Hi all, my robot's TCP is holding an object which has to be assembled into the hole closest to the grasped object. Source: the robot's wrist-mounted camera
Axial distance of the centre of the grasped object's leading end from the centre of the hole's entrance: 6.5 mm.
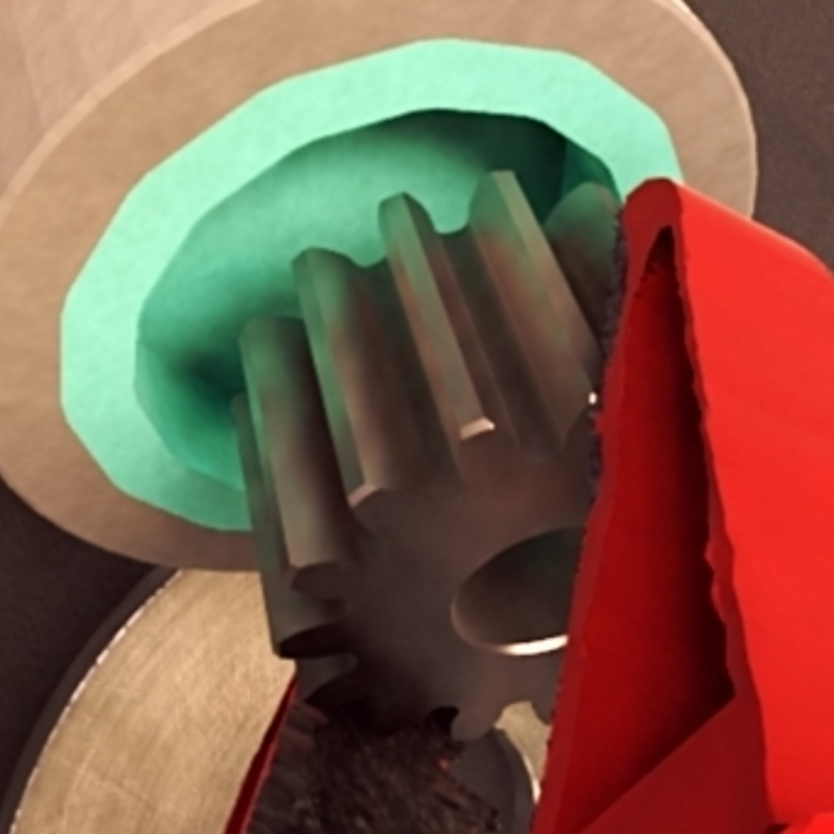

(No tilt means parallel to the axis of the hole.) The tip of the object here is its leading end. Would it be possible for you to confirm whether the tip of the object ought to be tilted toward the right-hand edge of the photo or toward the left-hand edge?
It ought to be tilted toward the left-hand edge.
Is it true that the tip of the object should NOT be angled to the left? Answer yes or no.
no
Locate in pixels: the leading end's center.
(467, 365)
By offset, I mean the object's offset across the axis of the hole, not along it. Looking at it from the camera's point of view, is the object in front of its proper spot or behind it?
behind
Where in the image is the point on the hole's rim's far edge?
(465, 457)
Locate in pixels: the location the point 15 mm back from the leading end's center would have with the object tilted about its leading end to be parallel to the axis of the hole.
(533, 492)
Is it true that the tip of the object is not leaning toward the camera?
Yes
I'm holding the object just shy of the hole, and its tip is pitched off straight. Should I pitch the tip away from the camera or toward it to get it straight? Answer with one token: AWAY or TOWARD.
TOWARD
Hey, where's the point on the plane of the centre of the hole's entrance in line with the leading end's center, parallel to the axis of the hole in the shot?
(442, 316)
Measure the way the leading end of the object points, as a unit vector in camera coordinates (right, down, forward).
[-0.25, -0.69, 0.68]
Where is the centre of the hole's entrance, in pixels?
(397, 328)
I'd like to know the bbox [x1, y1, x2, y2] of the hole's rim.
[134, 107, 630, 496]
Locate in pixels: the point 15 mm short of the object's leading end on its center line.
(514, 490)
